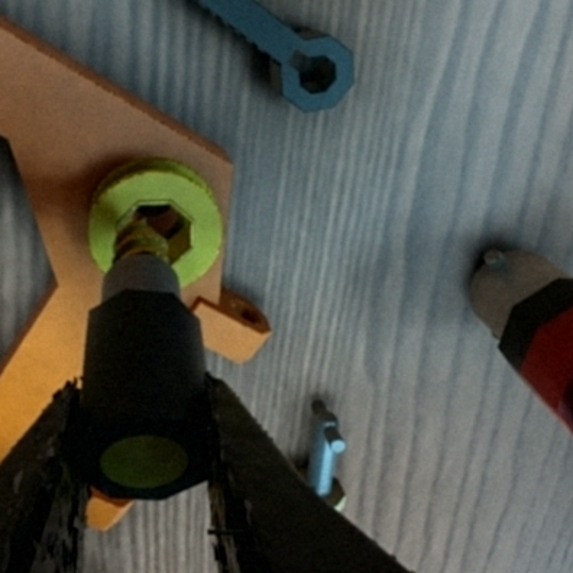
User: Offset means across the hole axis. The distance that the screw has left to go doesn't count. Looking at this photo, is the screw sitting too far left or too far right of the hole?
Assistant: It's sitting too far left.

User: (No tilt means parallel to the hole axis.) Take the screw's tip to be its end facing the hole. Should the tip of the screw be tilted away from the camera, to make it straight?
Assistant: Yes

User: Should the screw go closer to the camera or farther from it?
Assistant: Farther

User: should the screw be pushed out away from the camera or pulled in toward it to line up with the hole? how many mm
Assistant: pushed out away from the camera, 6 mm

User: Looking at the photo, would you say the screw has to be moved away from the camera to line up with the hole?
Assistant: Yes
